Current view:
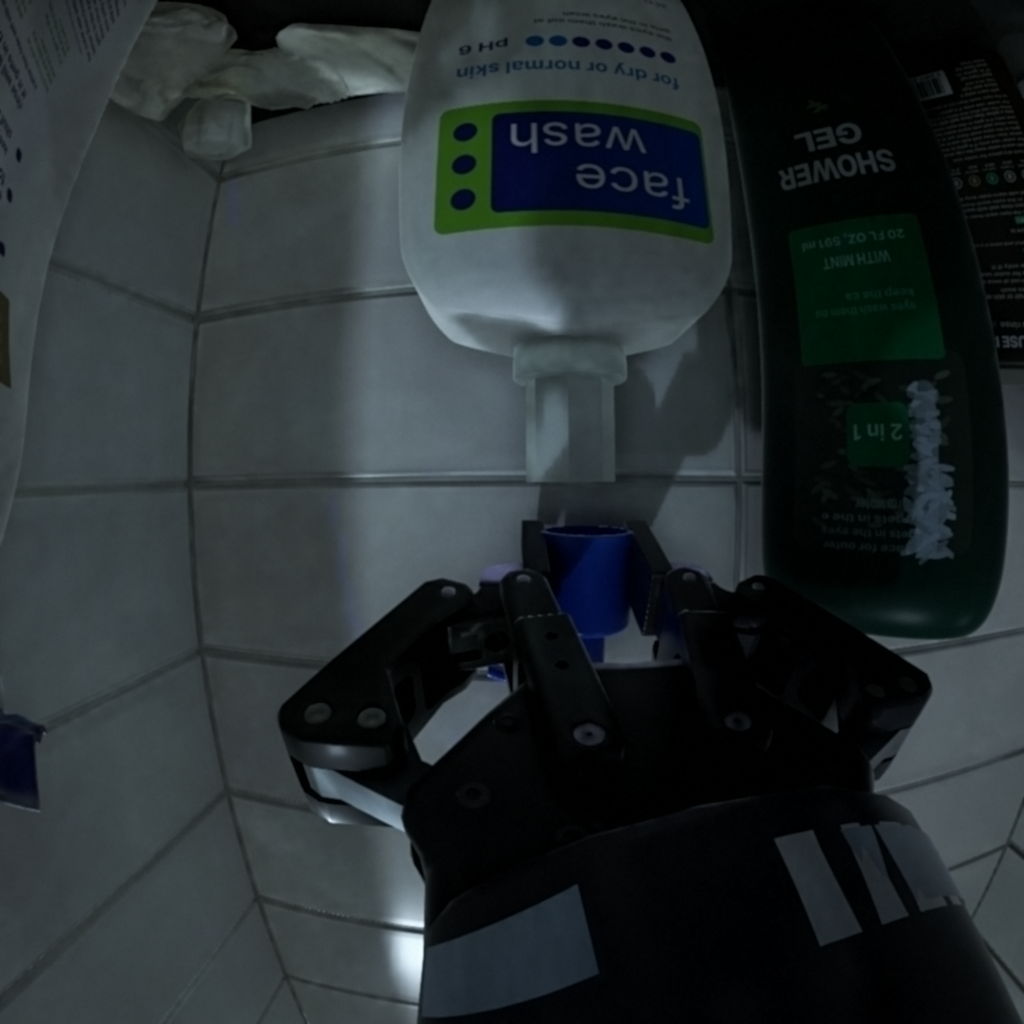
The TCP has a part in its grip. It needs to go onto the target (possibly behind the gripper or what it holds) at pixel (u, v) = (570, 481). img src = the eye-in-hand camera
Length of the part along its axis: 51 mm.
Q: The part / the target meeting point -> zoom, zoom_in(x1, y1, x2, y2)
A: zoom_in(490, 440, 740, 690)
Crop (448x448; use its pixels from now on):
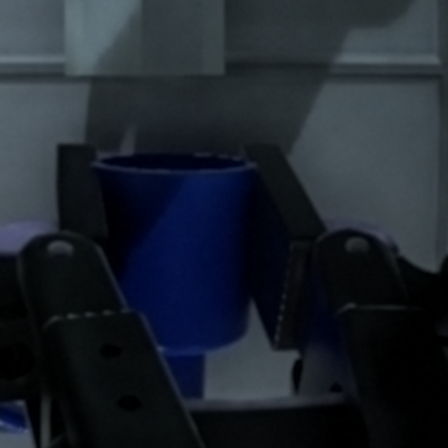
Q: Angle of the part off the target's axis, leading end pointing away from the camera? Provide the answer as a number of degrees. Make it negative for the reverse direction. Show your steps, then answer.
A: Leading end at (173, 161)
30 mm back along its center line: (169, 326)
If it were straight, that would be at (171, 327)
The difference has a component of 1.2 px away from the camera
At about 1.41 px/mm, that's 1.2 / 1.41 = 0.9 mm
Its rear end leans asin(0.9 / 30) = 2° that way, so its leading end points towards the camera
Answer: -2
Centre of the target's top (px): (144, 75)
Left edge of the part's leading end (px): (86, 160)
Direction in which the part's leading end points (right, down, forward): [0.00, -1.00, -0.08]
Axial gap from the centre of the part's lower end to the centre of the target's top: 15.1 mm
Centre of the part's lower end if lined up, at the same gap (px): (144, 170)
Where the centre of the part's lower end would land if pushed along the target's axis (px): (173, 75)
